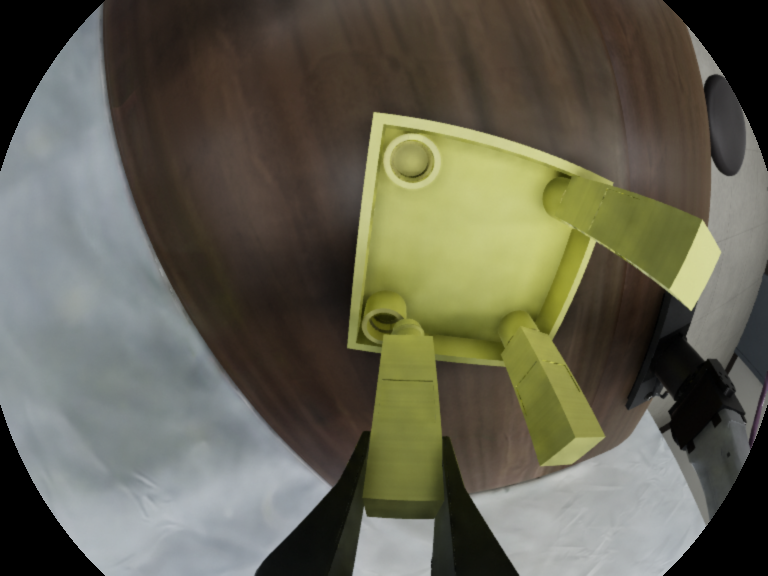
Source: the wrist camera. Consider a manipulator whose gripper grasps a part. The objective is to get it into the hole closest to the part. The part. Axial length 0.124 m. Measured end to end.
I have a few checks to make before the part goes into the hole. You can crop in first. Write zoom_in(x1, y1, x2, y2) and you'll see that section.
zoom_in(300, 270, 470, 440)
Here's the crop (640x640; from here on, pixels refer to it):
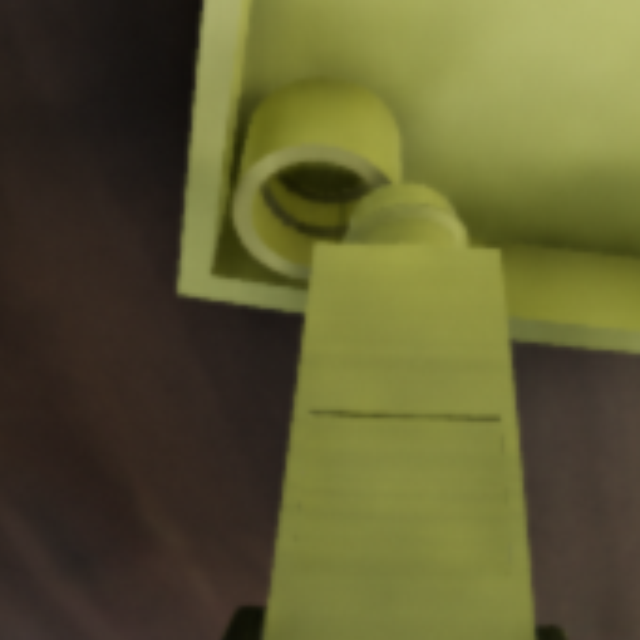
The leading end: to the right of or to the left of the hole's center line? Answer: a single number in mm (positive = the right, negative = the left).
+16.4
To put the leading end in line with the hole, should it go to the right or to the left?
left
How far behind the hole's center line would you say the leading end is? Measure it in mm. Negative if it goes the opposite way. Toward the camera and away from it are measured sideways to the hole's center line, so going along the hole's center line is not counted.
+1.1
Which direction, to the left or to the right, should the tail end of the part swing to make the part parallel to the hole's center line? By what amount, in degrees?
1 degree right
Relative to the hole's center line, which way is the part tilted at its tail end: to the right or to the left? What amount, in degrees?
1 degree left
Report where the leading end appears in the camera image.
(403, 225)
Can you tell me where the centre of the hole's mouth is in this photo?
(316, 215)
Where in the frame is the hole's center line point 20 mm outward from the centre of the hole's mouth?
(309, 283)
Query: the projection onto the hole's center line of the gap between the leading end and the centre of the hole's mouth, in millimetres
0.7
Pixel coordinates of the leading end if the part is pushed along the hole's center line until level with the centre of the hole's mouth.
(403, 223)
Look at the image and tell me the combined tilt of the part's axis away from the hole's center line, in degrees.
1
